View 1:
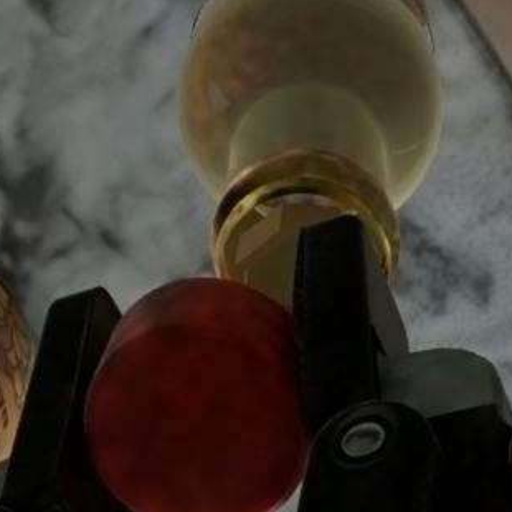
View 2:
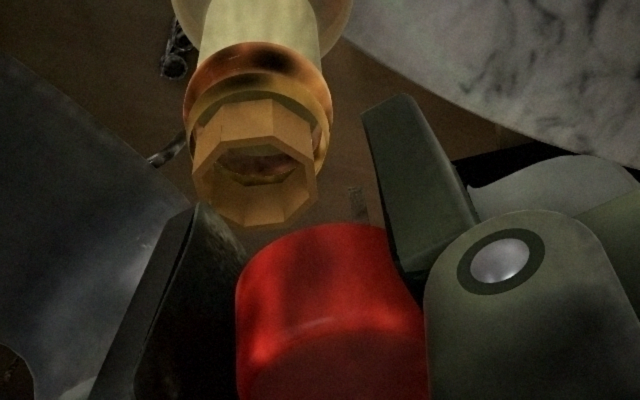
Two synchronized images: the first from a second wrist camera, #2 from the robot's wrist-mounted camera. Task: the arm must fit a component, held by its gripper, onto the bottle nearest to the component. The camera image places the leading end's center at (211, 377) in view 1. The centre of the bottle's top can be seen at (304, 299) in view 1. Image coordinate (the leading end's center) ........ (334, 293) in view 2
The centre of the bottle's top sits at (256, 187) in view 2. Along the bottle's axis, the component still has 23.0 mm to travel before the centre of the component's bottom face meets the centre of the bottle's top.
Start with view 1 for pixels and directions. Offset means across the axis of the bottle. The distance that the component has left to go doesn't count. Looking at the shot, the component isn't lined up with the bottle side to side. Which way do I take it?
Right
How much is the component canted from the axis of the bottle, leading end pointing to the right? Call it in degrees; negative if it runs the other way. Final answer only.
2
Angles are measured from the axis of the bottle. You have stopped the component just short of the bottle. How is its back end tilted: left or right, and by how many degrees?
Left, 2°
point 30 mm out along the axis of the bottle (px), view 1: (297, 412)
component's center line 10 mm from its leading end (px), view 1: (201, 418)
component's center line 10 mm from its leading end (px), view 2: (346, 362)
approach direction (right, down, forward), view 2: [-0.07, -0.65, 0.76]
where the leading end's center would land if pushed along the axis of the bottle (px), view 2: (320, 178)
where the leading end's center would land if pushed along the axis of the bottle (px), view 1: (226, 295)
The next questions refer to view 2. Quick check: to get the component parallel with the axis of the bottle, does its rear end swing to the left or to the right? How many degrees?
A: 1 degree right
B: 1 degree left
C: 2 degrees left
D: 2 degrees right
C
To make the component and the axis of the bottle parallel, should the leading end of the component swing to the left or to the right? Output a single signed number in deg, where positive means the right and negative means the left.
2
